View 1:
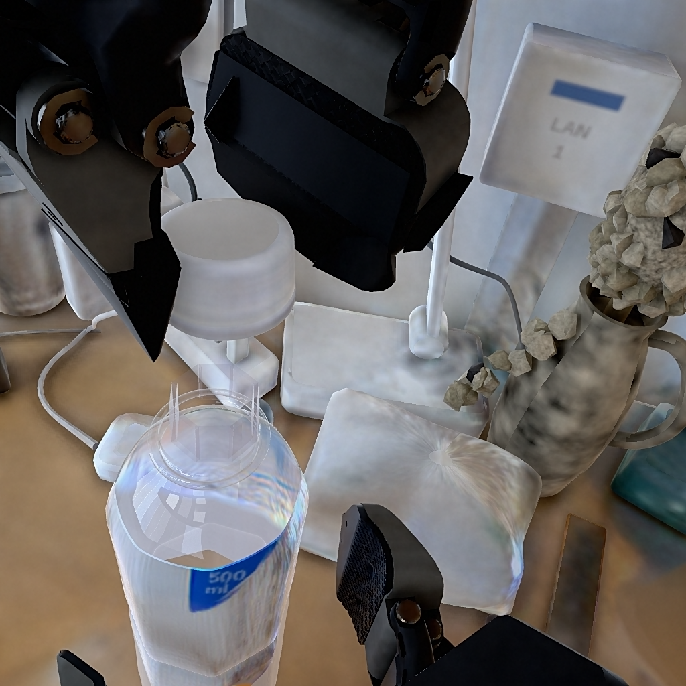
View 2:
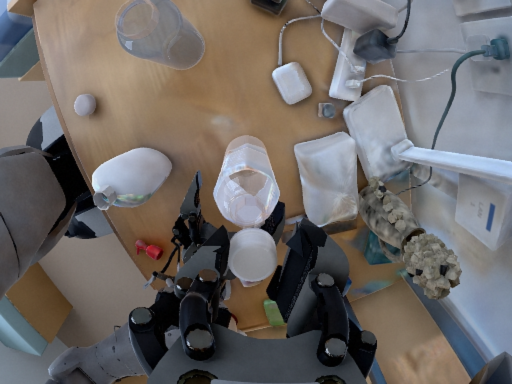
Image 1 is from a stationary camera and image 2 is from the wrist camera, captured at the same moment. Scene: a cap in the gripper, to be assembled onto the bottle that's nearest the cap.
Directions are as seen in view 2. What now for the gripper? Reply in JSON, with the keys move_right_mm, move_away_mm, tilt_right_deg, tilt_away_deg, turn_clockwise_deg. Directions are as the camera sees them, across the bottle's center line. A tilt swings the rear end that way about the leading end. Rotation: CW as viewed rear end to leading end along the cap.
{"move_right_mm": -0.3, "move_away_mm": -3.2, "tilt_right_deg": 1, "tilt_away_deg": 5, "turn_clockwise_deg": 0}
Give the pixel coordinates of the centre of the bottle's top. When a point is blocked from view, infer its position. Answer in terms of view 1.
(215, 395)
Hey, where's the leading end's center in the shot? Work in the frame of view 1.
(227, 297)
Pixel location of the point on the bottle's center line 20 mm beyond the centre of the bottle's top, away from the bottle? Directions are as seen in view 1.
(215, 340)
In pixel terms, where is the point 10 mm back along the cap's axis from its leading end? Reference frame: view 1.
(225, 259)
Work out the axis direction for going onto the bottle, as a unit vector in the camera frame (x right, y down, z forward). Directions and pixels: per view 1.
[-0.15, 0.71, 0.69]
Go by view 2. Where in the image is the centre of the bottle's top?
(250, 217)
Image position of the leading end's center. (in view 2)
(252, 248)
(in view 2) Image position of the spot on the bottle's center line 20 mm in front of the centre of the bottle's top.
(250, 231)
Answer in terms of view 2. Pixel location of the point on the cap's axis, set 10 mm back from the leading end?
(252, 256)
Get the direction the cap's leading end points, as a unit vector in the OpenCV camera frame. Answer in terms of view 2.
[-0.03, -0.30, 0.95]
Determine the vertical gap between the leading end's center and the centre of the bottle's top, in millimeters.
35.3
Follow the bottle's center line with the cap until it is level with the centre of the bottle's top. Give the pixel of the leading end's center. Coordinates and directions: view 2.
(250, 221)
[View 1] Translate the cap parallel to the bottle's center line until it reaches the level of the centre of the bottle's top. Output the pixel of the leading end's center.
(225, 400)
